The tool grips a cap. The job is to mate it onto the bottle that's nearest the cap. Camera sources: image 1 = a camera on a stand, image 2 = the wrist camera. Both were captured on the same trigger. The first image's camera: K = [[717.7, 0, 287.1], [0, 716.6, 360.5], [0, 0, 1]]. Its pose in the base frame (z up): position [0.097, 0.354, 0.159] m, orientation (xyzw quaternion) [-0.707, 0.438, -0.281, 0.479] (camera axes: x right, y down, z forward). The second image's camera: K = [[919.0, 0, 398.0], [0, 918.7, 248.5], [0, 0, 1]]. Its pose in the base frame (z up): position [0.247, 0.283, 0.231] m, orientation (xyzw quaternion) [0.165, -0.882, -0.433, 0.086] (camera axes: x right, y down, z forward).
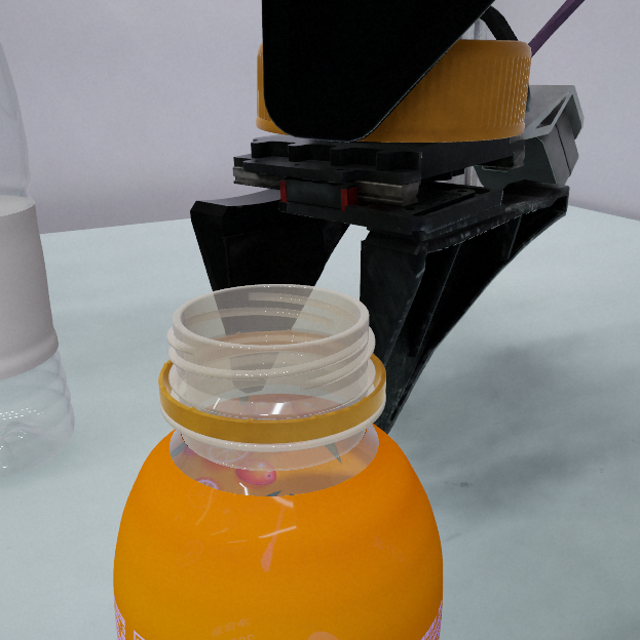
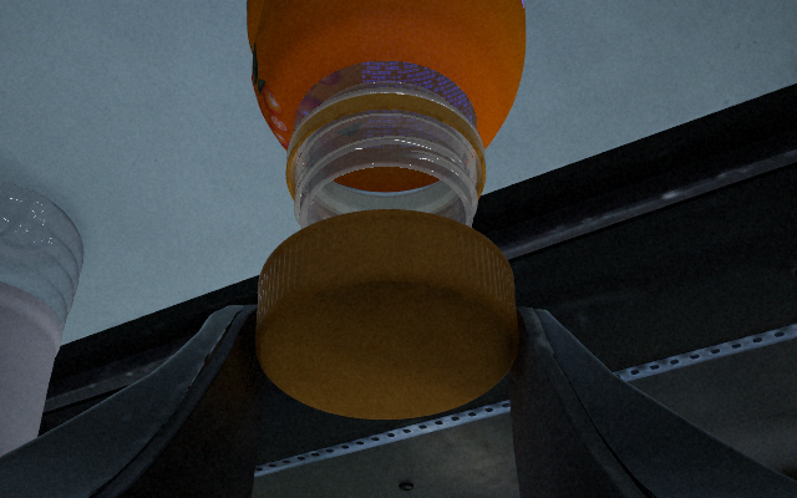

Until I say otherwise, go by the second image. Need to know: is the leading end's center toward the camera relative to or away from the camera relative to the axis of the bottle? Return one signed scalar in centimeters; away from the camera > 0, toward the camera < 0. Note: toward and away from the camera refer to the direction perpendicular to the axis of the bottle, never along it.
-1.9

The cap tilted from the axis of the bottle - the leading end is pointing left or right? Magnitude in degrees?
1° left

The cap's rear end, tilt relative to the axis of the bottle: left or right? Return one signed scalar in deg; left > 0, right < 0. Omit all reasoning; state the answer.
-1

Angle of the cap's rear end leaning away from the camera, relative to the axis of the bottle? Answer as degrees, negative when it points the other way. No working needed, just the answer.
-2

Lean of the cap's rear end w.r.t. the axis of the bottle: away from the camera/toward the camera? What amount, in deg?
2° toward

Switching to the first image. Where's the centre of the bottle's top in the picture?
[271, 311]

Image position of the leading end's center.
[387, 127]

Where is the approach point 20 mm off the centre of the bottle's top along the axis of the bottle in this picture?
[267, 192]

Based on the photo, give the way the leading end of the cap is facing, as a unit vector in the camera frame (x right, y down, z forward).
[-0.01, 0.92, 0.40]

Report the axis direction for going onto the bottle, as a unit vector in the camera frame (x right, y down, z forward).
[0.02, 0.92, 0.38]

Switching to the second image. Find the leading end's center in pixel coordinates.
[386, 293]

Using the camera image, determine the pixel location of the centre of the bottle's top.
[386, 222]

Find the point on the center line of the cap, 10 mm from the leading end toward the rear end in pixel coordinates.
[387, 347]

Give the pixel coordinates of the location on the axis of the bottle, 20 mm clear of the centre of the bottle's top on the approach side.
[386, 309]

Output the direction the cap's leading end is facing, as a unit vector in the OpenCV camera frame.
[-0.02, -0.77, 0.64]

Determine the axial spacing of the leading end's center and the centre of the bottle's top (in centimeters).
3.0

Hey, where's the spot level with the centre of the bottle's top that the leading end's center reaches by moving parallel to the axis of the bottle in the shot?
[386, 155]

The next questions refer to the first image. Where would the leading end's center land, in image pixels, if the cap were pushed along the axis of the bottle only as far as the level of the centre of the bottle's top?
[381, 312]

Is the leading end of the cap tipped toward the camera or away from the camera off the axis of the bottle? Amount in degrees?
1° away

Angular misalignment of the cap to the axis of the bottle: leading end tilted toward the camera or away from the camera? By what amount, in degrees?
1° away
